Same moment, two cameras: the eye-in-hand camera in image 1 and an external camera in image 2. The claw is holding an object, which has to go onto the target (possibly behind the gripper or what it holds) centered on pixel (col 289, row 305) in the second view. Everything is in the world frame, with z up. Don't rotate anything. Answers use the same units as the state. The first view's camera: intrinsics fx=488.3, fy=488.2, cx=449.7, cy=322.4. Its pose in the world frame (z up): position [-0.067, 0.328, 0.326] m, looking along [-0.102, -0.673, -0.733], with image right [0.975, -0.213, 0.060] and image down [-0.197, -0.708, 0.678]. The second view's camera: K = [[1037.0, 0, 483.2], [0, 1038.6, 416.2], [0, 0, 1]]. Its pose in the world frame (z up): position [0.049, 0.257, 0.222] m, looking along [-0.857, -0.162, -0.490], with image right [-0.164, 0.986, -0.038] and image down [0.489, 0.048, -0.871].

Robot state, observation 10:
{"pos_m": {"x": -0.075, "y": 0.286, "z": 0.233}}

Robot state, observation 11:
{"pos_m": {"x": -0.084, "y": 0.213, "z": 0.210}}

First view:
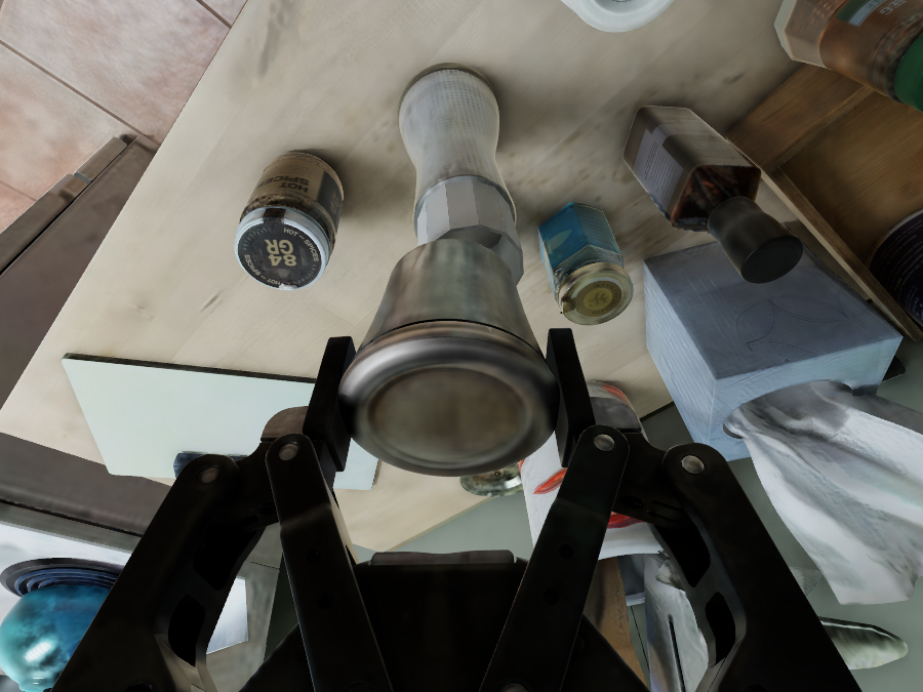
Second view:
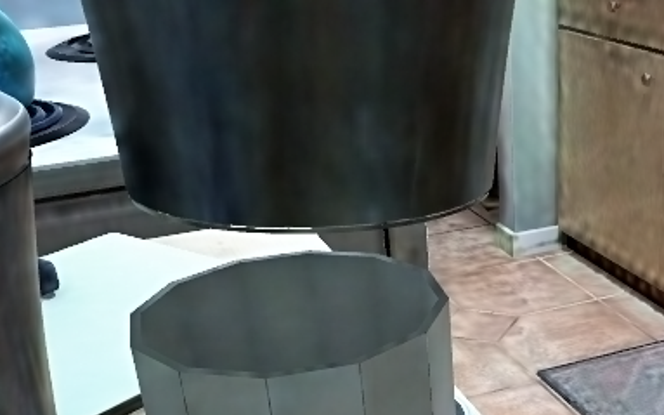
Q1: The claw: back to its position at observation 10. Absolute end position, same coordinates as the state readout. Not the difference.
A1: {"x": -0.075, "y": 0.286, "z": 0.233}
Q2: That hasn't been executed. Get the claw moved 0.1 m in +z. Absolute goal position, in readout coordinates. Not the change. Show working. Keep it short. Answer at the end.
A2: Now at {"x": -0.084, "y": 0.213, "z": 0.210}
Move by {"x": 0.000, "y": 0.000, "z": 0.100}
x: -0.084 + 0.000 = -0.084
y: 0.213 + 0.000 = 0.213
z: 0.210 + 0.100 = 0.310
So: {"x": -0.084, "y": 0.213, "z": 0.310}
